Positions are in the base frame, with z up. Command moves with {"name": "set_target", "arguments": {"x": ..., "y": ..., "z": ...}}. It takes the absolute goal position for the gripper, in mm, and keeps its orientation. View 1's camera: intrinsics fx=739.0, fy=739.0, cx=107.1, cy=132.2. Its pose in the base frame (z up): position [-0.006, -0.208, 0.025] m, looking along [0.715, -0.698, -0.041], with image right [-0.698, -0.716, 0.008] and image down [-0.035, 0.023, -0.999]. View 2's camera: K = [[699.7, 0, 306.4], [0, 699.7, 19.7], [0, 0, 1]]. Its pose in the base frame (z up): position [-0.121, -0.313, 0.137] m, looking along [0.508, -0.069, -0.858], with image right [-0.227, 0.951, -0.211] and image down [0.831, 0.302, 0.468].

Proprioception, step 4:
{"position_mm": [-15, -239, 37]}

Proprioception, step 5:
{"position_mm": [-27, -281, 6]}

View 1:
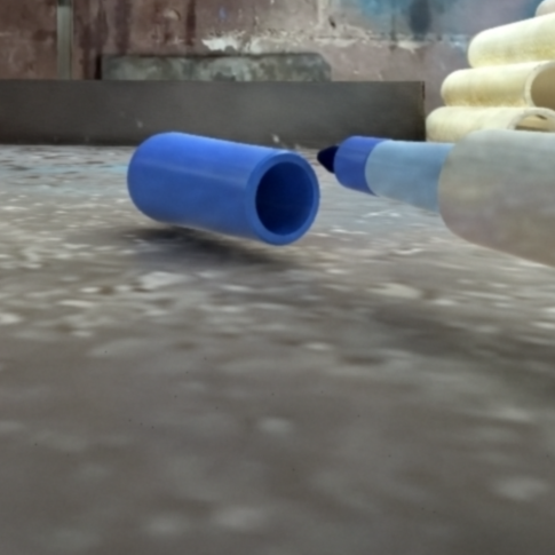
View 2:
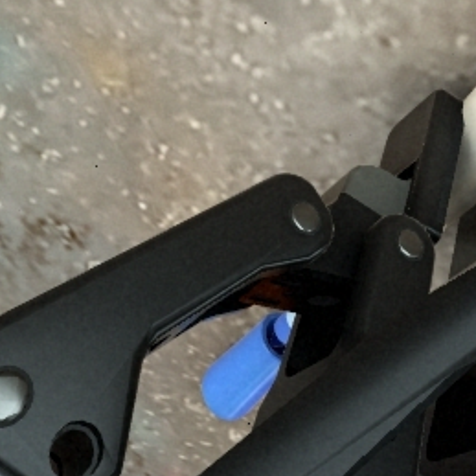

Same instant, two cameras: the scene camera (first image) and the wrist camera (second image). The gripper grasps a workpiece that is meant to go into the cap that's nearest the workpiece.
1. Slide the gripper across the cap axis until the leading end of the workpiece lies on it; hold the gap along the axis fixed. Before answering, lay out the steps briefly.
Now at [-27, -281, 6]
Move by [1, 4, -7]
x: -27 + 1 = -26
y: -281 + 4 = -277
z: 6 - 7 = -1
Final answer: {"name": "set_target", "arguments": {"x": -26, "y": -277, "z": -1}}
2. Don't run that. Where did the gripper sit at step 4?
[-15, -239, 37]
